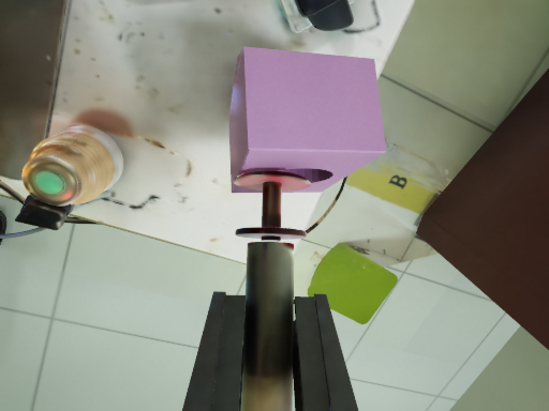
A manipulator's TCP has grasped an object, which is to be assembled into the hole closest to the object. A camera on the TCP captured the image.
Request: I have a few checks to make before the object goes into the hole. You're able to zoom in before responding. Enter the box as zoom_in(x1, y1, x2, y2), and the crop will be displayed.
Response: zoom_in(70, 81, 400, 411)
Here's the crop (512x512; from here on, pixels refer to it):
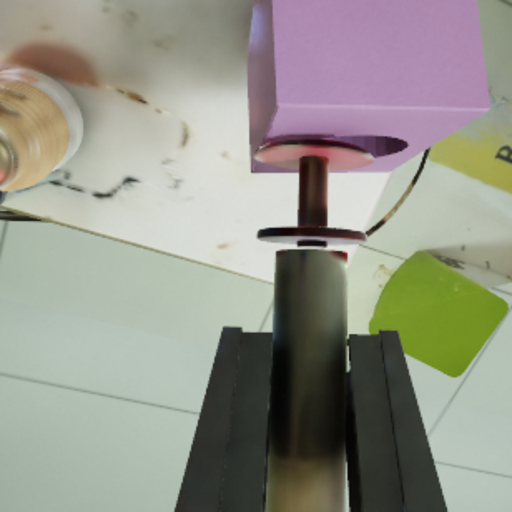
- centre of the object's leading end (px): (314, 151)
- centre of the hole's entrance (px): (350, 149)
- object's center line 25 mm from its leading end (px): (312, 239)
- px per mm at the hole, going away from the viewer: 0.9
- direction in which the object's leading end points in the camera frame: [0.02, -0.98, 0.20]
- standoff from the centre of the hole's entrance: 0.0020 m
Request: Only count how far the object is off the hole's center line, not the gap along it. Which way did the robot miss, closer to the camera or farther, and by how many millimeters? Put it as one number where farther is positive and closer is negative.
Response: -8.2 mm
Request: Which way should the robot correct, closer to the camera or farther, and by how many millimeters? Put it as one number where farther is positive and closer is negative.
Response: +8.2 mm
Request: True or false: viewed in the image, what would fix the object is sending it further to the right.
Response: True
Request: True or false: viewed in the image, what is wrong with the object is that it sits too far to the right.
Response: False
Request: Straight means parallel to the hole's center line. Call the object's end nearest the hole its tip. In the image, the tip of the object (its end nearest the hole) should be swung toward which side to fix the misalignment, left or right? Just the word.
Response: left
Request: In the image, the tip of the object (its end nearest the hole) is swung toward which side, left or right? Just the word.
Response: right
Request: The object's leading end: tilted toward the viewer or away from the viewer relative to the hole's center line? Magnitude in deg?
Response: 1.7° away
